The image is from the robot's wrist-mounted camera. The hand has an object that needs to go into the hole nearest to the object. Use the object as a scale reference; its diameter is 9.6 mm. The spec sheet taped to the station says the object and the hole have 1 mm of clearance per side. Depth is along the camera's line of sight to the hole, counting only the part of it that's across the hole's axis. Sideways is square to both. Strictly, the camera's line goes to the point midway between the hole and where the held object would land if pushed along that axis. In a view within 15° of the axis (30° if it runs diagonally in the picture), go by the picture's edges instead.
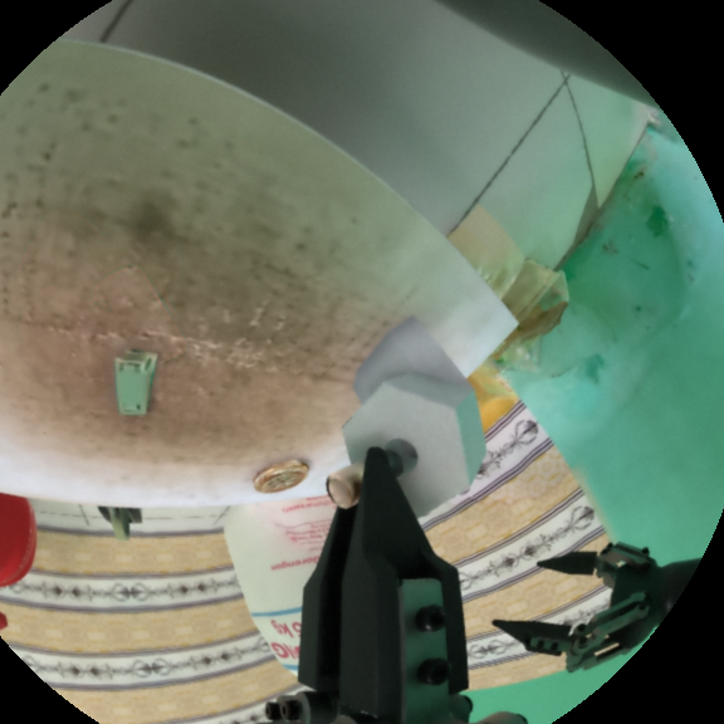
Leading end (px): (390, 464)
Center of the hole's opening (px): (400, 456)
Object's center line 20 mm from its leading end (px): (339, 490)
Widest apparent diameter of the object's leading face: 32 px
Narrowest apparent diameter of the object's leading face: 24 px
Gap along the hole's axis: 0.0059 m
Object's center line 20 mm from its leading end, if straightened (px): (350, 495)
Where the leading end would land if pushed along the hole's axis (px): (399, 456)
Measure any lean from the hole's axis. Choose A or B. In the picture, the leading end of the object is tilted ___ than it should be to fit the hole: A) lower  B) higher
A
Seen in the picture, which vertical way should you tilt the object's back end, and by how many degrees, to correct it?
Down, 7°
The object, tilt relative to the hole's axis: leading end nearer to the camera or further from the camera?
Nearer
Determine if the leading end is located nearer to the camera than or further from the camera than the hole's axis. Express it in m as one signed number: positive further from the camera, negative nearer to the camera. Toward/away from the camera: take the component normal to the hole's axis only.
0.0003
